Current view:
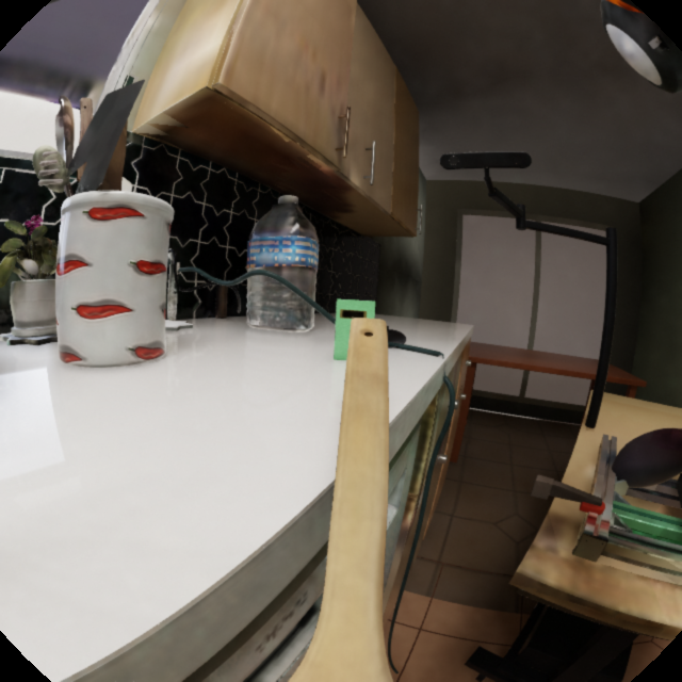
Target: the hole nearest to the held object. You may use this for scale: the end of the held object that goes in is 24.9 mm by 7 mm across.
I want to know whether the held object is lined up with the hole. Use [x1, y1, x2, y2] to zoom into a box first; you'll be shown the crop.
[300, 280, 460, 440]
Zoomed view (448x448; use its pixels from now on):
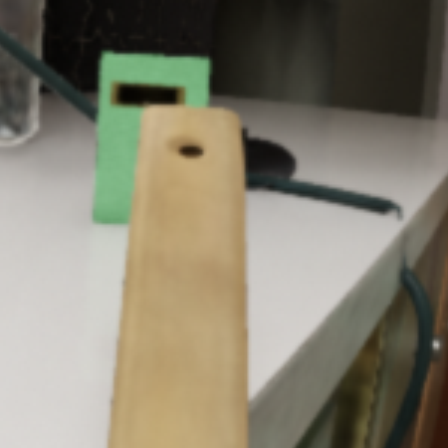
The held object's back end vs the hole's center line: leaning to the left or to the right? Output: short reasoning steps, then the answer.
Leading end at (190, 115)
50 mm back along its center line: (186, 234)
If it were straight, that would be at (219, 136)
The difference has a component of 28.1 px to the left
At about 4.87 px/mm, that's 28.1 / 4.87 = 5.8 mm
Its back end leans asin(5.8 / 50) = 7° that way, so its leading end points to the right
=> Left
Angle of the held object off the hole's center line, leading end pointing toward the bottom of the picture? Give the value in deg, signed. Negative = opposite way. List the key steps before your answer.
Leading end at (190, 115)
50 mm back along its center line: (186, 234)
If it were straight, that would be at (219, 136)
The difference has a component of 102.1 px toward the bottom of the picture
At about 4.86 px/mm, that's 102.1 / 4.86 = 21.0 mm
Its back end leans asin(21.0 / 50) = 25° that way, so its leading end points toward the top of the picture
=> -25
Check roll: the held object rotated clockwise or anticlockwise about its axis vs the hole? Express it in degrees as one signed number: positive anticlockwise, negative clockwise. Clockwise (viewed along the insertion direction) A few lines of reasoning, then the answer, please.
Across its leading end, its midline runs from (149, 114) to (231, 117)
Matched to the hole, that would run from (149, 112) to (231, 119)
So it's rolled about 3° anticlockwise
=> 3
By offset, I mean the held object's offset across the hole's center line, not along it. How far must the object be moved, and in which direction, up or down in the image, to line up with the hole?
3.6 mm down
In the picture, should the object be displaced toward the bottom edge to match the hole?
Yes
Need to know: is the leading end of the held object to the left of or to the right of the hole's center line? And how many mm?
Right, 0.2 mm
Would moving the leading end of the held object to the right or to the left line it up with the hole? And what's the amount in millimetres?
Left, 0.2 mm
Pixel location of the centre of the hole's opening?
(148, 95)
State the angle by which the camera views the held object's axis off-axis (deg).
29 degrees
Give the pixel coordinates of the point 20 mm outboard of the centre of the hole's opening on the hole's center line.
(151, 98)
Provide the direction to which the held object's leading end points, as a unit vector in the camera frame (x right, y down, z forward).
[0.09, -0.55, 0.83]
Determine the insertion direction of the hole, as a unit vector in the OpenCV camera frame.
[-0.03, -0.14, 0.99]
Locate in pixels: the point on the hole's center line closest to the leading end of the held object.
(189, 129)
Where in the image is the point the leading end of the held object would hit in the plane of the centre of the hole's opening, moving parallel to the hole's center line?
(148, 87)
